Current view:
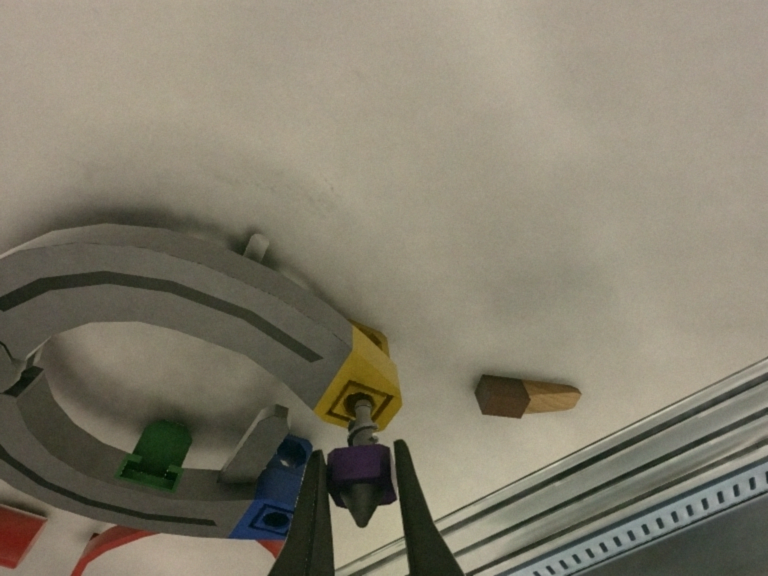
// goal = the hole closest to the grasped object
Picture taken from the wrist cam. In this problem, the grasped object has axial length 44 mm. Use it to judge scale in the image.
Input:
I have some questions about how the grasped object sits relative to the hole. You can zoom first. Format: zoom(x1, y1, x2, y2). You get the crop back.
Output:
zoom(300, 370, 440, 510)
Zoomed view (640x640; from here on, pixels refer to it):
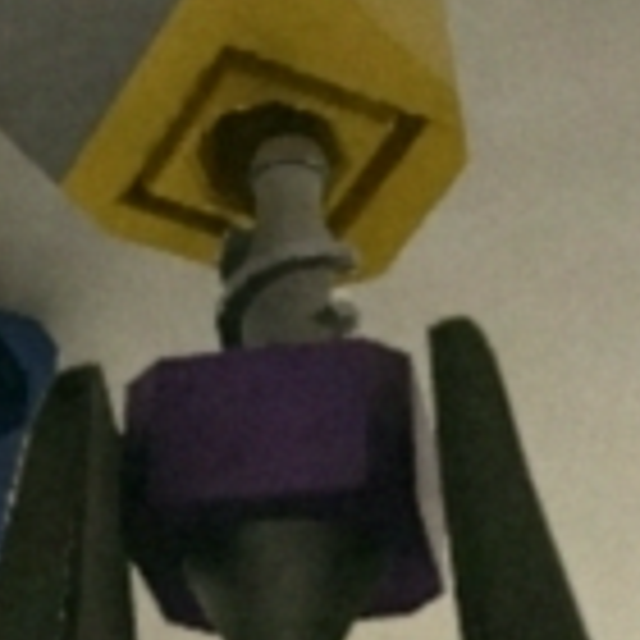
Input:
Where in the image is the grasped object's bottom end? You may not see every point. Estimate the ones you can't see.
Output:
(289, 150)
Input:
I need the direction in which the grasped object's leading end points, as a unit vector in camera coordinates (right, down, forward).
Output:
[-0.03, -0.64, 0.77]
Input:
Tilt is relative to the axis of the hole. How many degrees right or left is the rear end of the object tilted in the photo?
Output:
3° left.
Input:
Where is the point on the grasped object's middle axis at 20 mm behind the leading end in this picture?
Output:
(287, 375)
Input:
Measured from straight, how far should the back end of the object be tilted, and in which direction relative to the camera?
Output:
10°, toward the camera
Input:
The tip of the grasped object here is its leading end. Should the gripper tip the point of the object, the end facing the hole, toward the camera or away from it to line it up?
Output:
Away from it
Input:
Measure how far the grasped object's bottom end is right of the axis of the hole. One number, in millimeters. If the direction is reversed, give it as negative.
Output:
1.8
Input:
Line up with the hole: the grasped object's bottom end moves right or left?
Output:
left
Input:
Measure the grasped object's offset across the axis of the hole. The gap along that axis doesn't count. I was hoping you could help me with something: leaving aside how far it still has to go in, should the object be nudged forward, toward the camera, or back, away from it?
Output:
back
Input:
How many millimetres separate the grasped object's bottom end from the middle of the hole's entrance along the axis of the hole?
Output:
2.3 mm
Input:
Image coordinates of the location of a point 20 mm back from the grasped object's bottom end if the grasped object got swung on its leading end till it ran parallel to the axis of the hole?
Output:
(298, 346)
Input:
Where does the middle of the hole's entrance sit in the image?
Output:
(269, 162)
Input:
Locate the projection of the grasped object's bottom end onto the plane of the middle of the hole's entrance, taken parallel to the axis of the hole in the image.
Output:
(288, 130)
